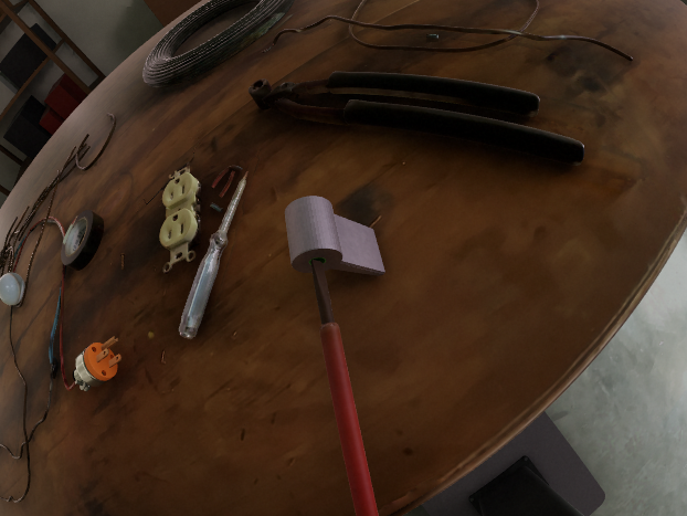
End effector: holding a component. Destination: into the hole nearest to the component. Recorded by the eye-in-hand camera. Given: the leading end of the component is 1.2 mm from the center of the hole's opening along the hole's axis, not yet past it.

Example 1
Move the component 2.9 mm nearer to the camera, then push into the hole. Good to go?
No. That move goes the wrong way. Shift the component 2.9 mm further from the camera. Then slide it straight in.
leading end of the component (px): [316, 261]
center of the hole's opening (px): [317, 261]
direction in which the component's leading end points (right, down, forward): [-0.19, -0.87, 0.45]
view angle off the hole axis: 63.0°
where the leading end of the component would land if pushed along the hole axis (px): [316, 258]
